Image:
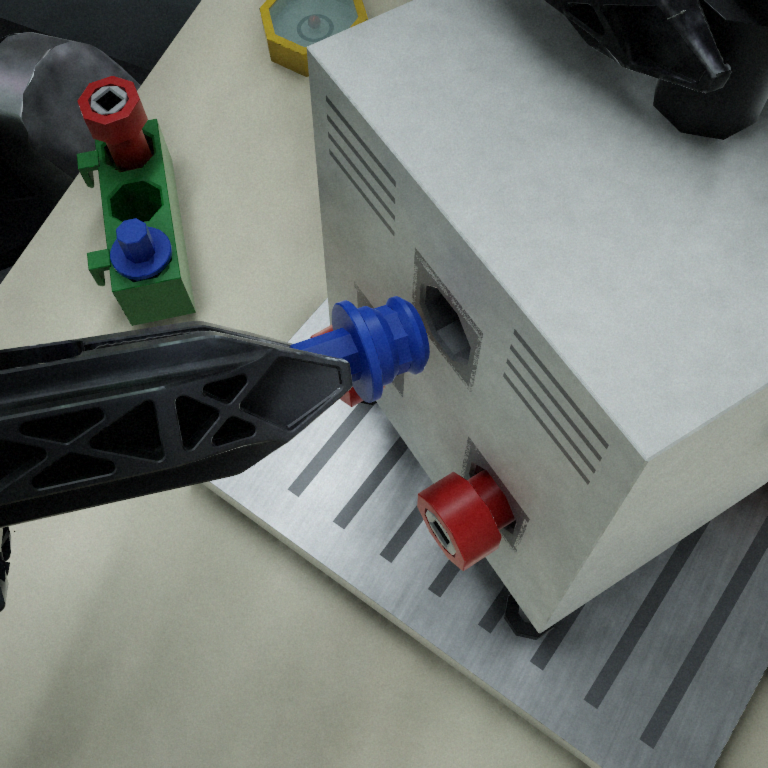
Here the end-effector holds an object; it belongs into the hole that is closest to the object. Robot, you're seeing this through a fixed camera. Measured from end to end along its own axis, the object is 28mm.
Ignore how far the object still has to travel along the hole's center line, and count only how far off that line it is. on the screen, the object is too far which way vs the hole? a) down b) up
b
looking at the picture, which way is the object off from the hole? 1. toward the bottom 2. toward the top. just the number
2
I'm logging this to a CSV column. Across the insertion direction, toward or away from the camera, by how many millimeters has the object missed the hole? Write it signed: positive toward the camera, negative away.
9
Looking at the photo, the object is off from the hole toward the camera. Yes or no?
Yes
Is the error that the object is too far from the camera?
No
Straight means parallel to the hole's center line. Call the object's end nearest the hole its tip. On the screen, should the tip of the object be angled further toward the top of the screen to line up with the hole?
Yes
